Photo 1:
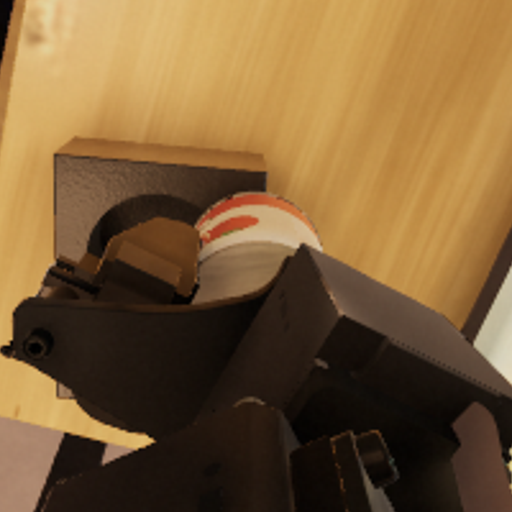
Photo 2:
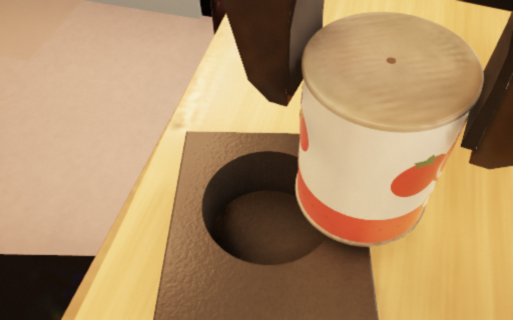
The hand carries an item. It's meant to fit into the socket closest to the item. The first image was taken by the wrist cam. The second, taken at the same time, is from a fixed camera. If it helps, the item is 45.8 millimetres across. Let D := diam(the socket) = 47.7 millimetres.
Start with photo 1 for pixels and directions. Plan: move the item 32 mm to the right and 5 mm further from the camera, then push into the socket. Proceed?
No. That move goes the wrong way. Move the item 32 mm to the left and 5 mm further from the camera. Then push it straight in.
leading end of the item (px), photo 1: (255, 257)
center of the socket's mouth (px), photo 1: (157, 262)
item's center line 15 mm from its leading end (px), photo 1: (255, 272)
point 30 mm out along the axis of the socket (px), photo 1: (148, 296)
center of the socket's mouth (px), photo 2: (268, 203)
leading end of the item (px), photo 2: (359, 190)
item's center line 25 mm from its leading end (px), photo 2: (370, 145)
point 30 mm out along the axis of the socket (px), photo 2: (269, 150)
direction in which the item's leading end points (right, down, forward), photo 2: [0.04, 0.62, 0.78]
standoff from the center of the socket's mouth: 2 mm
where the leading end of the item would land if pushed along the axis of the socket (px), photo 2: (358, 193)
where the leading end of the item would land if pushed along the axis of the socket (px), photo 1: (254, 255)
